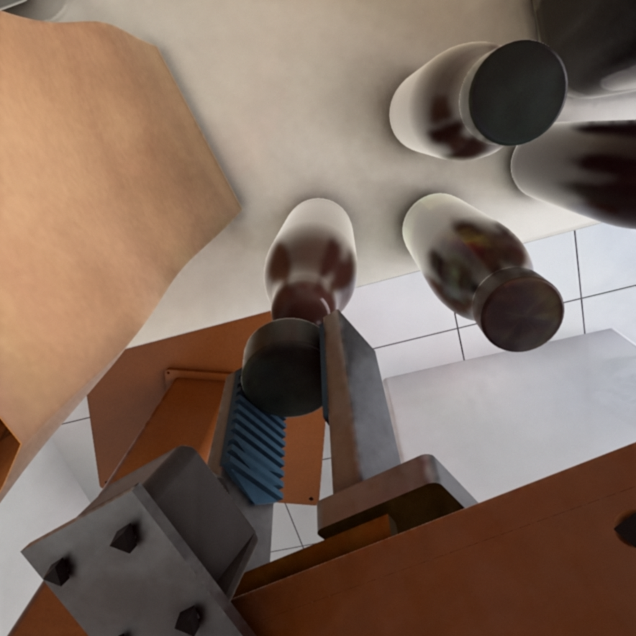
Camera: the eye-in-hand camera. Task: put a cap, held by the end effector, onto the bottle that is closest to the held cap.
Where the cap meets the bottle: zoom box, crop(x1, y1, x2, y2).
crop(170, 260, 350, 440)
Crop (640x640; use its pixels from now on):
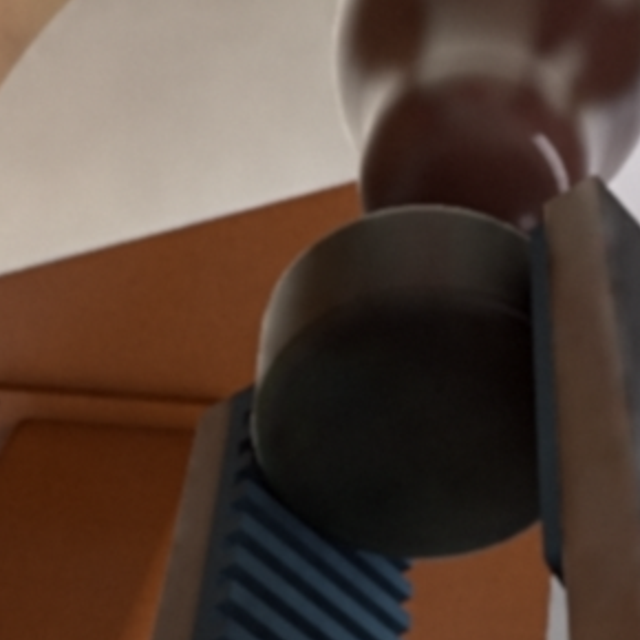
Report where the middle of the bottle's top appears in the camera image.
(468,210)
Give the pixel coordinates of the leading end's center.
(423,339)
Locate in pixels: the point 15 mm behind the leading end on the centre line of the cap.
(426,437)
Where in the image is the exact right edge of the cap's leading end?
(579,358)
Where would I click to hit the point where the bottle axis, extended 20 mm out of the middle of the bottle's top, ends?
(454,285)
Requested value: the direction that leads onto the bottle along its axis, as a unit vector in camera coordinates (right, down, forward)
[0.04, -0.37, 0.93]
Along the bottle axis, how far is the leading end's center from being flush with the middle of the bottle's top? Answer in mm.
25.0 mm
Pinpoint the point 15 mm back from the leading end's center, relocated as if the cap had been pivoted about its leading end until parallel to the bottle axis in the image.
(407,414)
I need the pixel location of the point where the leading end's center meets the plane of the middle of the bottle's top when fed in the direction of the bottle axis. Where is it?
(445,240)
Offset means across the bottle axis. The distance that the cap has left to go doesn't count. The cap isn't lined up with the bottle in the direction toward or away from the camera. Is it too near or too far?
Too far
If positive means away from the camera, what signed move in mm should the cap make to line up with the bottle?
-4.1 mm
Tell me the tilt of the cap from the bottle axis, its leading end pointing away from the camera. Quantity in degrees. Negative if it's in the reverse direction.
-8
